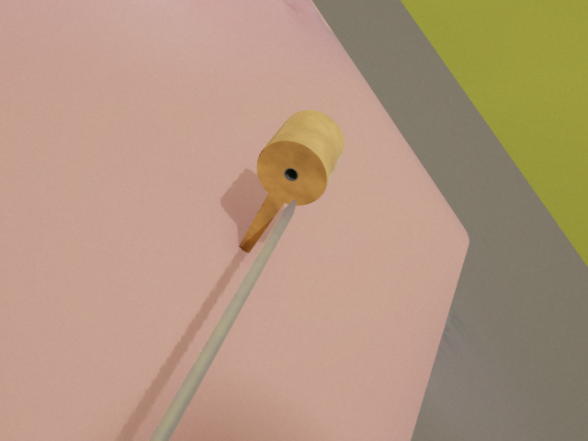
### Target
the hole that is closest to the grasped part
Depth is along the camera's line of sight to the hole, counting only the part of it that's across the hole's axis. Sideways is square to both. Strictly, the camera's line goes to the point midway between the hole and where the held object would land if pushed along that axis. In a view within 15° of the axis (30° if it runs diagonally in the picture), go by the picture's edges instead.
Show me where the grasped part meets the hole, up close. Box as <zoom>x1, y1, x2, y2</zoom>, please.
<zoom>240, 140, 350, 250</zoom>
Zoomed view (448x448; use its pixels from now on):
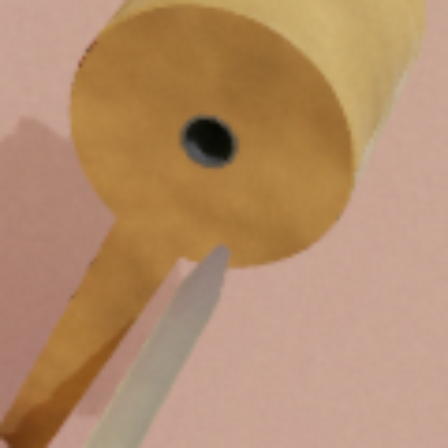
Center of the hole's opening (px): (208, 141)
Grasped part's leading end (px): (222, 251)
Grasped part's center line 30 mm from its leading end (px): (119, 432)
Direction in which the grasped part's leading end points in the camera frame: [0.29, -0.55, 0.78]
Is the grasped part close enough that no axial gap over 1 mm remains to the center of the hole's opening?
No
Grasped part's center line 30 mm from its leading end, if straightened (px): (117, 435)
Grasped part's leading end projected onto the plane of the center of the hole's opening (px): (231, 236)
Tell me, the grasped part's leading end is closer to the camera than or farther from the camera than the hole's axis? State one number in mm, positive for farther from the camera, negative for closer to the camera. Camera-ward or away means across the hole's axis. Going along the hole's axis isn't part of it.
8.3
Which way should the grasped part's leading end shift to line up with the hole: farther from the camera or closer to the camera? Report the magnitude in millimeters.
Closer, 8.3 mm
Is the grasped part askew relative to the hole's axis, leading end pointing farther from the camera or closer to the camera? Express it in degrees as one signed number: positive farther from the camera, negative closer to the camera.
1
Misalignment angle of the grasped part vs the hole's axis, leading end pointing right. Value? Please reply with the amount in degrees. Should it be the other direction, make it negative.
0
